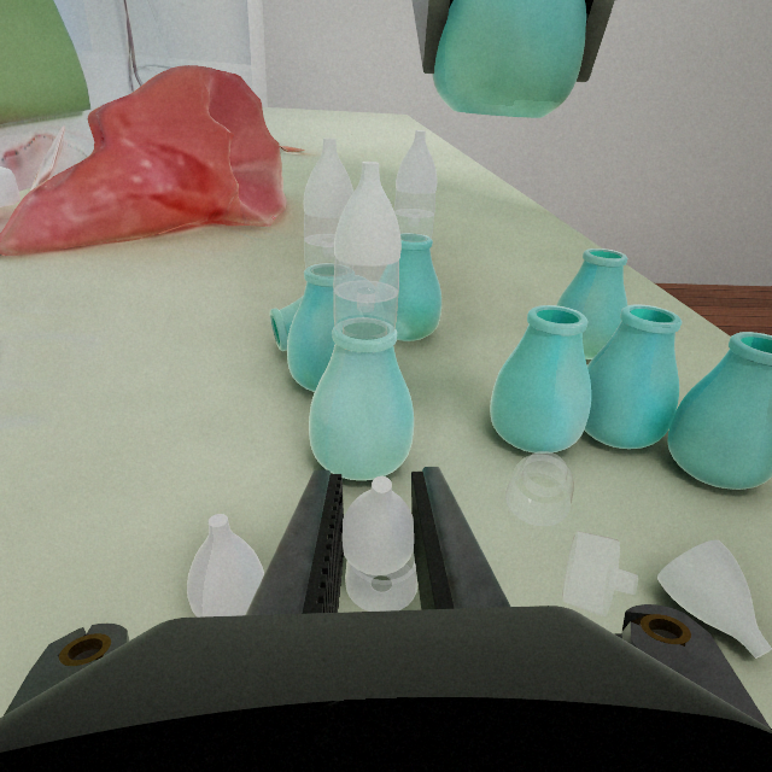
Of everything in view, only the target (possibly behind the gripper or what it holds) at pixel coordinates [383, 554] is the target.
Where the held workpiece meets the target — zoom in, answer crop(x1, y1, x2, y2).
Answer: crop(280, 430, 470, 620)
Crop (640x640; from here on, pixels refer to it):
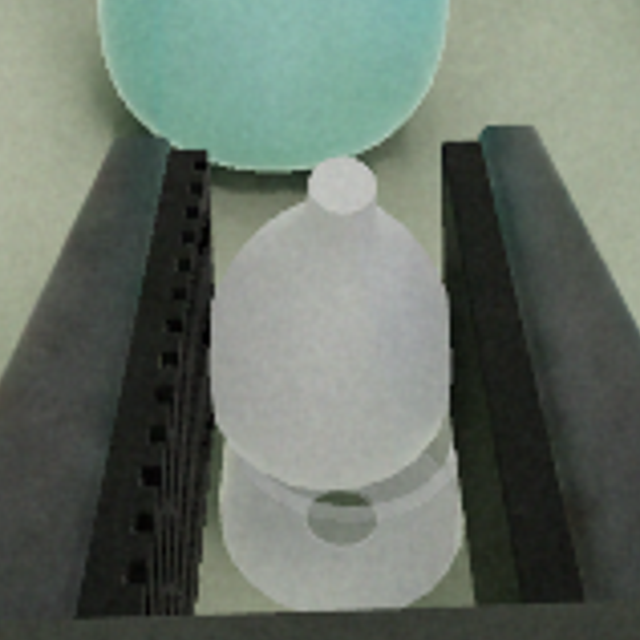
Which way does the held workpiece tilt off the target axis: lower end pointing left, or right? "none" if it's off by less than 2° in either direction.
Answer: none
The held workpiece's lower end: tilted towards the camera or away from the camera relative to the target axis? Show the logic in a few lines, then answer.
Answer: If it were straight, the held workpiece would be seen about 45° from end-on
It's seen about 29° from end-on
Its top leans 45 - 29 = 16° towards the camera, so its lower end points away from the camera
=> Away
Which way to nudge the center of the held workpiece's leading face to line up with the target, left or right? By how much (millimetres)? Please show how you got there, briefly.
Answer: Lower end at [328, 373], target at [348, 421]
Gap along the axis ≈ 4.7 mm
Pushed straight on, it lands at [326, 416]
Its miss has a component of 22.2 px left
Scale that way ≈ 12.54 px/mm
Offset = 22.2 / 12.54 = 1.8 mm
=> Right, 1.8 mm
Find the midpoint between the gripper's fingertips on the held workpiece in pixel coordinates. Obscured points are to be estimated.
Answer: [328, 272]
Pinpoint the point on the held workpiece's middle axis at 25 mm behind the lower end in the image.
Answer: [343, 192]
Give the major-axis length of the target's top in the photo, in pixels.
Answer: 241 px
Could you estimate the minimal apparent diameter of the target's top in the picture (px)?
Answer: 183 px
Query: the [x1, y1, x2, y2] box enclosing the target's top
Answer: [227, 334, 468, 518]
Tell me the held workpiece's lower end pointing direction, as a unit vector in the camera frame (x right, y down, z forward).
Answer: [-0.05, 0.70, 0.71]
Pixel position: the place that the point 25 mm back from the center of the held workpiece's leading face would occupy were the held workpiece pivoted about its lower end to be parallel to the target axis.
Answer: [343, 119]
